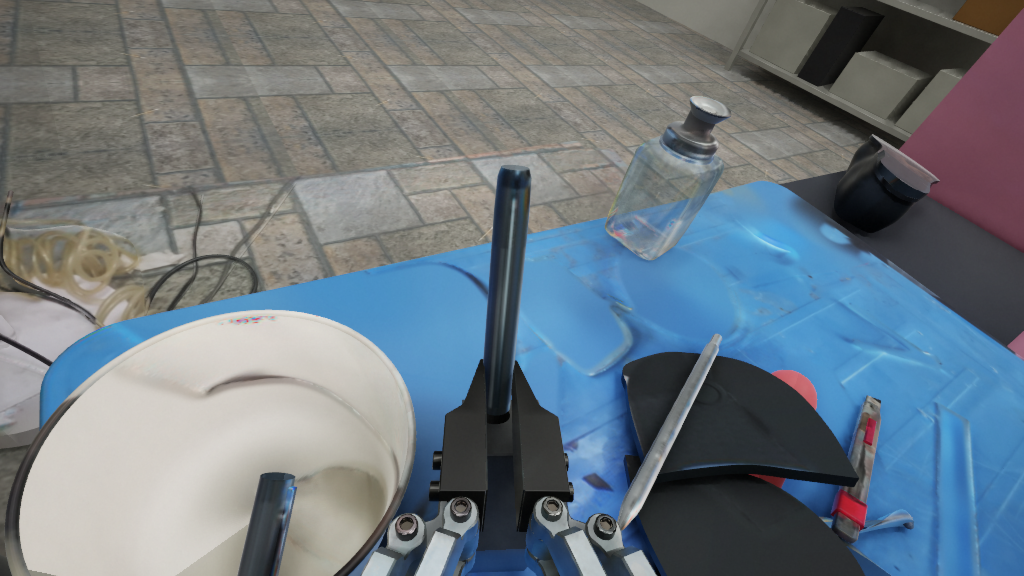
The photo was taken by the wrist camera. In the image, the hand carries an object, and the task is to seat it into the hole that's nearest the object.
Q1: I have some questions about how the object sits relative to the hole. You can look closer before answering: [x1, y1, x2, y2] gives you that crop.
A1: [420, 290, 580, 450]
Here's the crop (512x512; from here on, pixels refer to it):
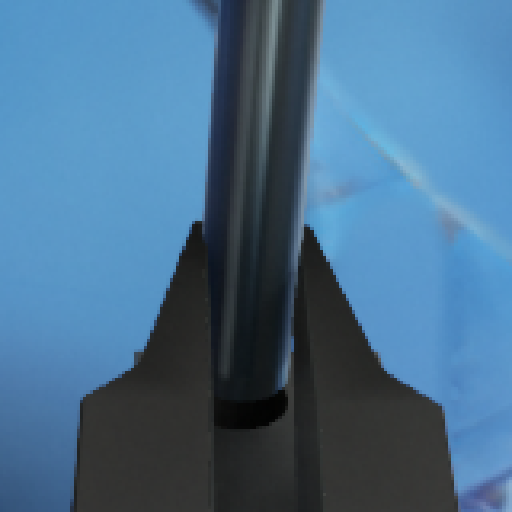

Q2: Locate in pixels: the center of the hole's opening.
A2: (236, 398)

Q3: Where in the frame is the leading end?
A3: (240, 369)

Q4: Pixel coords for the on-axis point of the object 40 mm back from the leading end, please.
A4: (265, 76)

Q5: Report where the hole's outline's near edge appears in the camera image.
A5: (233, 429)

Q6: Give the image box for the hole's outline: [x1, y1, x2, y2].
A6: [183, 369, 288, 429]

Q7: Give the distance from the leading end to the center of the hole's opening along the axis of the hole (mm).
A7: 5.5 mm

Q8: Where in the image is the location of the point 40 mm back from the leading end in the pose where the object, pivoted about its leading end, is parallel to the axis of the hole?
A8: (265, 59)

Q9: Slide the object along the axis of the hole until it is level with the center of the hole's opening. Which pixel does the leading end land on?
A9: (237, 408)

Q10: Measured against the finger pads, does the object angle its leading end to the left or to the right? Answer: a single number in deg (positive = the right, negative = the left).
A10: 0

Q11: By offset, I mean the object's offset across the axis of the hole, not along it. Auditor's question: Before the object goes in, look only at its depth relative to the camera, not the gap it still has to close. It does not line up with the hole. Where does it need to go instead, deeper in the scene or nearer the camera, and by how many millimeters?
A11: Deeper in the scene, 2.1 mm

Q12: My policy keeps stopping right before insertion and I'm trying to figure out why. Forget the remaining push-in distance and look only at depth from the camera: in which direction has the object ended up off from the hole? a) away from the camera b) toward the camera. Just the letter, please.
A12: b

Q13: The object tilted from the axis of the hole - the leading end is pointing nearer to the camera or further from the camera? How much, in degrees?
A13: further, 6°

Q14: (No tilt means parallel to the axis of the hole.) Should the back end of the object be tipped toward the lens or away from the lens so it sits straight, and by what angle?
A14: Away from the lens, 6°
